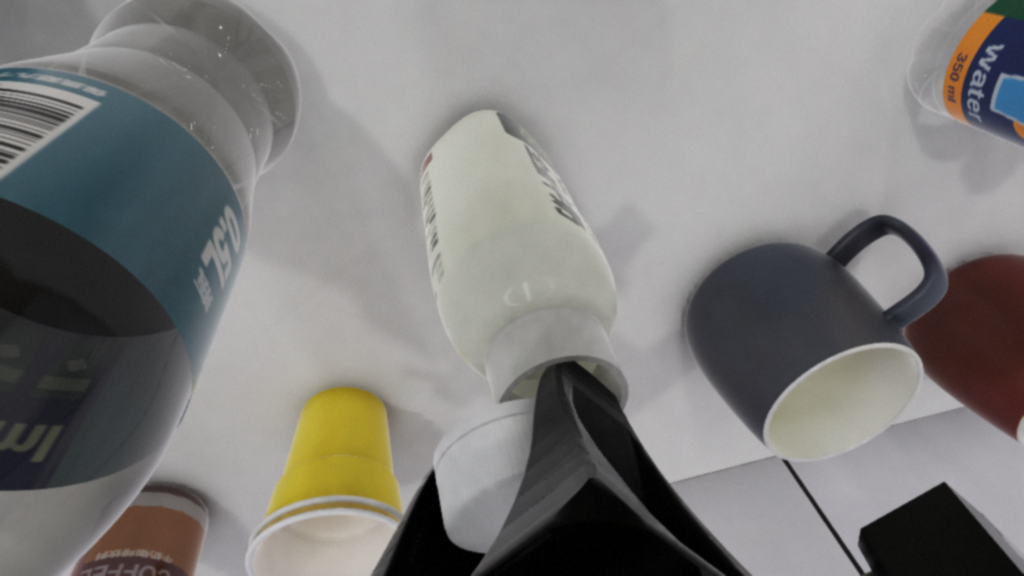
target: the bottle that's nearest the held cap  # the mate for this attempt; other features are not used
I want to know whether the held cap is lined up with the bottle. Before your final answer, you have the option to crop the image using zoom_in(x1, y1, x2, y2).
zoom_in(320, 186, 710, 576)
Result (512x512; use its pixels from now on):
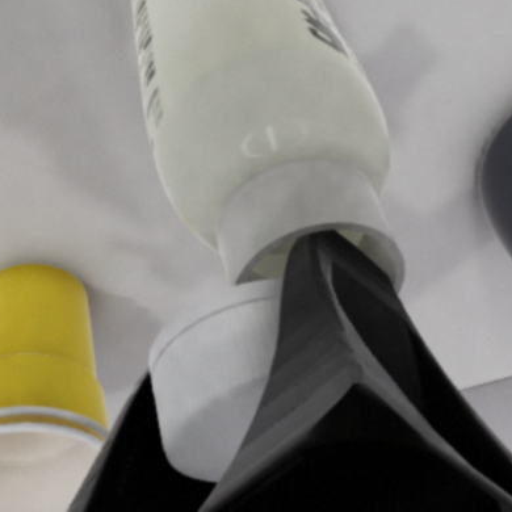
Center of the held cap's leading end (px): (251, 345)
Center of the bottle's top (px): (319, 288)
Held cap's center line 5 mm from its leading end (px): (257, 368)
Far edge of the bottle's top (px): (331, 342)
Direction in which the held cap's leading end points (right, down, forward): [-0.23, -0.64, 0.73]
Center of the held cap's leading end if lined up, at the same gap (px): (323, 300)
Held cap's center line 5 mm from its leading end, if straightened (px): (256, 366)
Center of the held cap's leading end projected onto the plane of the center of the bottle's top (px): (248, 333)

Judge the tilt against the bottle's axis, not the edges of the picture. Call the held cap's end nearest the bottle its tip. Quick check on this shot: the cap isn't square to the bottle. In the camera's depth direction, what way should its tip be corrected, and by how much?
Away from the camera, 6°

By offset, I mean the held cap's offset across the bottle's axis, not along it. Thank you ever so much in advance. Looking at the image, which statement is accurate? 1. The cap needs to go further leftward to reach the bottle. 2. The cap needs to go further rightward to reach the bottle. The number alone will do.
2

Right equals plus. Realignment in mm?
15 mm

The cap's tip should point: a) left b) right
b

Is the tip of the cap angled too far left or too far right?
Too far left

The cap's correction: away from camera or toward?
Toward the camera.

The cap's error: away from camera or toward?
Away from the camera.
